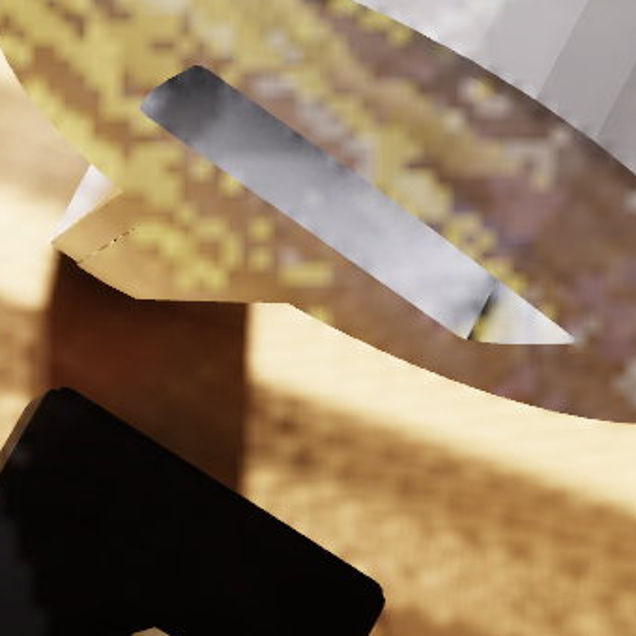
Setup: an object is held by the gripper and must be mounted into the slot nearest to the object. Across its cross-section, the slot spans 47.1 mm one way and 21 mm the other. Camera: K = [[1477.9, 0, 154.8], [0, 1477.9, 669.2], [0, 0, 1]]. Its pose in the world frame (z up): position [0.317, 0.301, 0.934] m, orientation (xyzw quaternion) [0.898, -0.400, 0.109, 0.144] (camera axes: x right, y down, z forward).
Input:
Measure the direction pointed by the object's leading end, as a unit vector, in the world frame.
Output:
[0.98, 0.20, -0.06]
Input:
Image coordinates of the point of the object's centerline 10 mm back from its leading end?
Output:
(164, 568)
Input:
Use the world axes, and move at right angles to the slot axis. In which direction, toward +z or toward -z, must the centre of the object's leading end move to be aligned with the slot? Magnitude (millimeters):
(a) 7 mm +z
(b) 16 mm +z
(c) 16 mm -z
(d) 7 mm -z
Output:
b
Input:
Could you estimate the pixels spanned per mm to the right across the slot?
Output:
10.1
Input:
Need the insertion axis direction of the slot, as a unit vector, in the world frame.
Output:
[0.97, 0.24, 0.00]
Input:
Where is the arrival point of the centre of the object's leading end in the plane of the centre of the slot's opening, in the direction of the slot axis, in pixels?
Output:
(328, 265)
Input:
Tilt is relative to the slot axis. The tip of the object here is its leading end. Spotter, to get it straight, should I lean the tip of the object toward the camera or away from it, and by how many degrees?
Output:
Toward the camera, 4°
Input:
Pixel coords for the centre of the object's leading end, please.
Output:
(208, 490)
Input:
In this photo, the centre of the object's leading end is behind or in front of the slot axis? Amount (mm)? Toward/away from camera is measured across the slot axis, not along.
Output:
17 mm behind
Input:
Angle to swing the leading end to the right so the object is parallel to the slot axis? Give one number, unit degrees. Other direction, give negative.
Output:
-1
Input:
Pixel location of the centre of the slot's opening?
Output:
(354, 221)
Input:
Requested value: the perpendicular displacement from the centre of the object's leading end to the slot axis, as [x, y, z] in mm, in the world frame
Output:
[-1.3, 5.3, 16.4]
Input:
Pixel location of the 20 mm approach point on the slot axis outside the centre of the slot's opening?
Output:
(259, 400)
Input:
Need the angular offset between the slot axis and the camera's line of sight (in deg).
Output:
72
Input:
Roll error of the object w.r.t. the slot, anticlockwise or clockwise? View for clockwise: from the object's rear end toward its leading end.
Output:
anticlockwise
